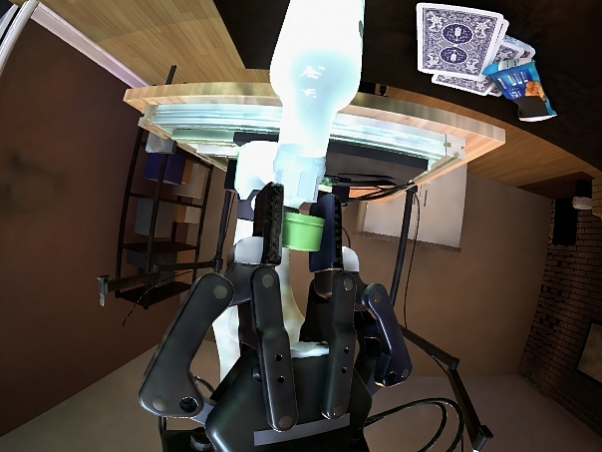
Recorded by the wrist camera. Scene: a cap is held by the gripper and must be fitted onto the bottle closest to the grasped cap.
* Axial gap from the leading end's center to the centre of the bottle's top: 7.4 mm
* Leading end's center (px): (297, 214)
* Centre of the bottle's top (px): (293, 198)
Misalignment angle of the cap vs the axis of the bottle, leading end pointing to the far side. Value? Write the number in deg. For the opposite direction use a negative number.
1
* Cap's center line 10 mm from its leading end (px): (293, 234)
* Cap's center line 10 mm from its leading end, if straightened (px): (293, 234)
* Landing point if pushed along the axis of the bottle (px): (299, 199)
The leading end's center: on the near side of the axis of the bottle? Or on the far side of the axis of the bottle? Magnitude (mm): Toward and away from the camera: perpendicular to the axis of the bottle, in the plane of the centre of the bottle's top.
Unclear from this view: somewhere between 11.0 mm to the near side and 12.0 mm to the far side. I'd look again from closer, or from another side.
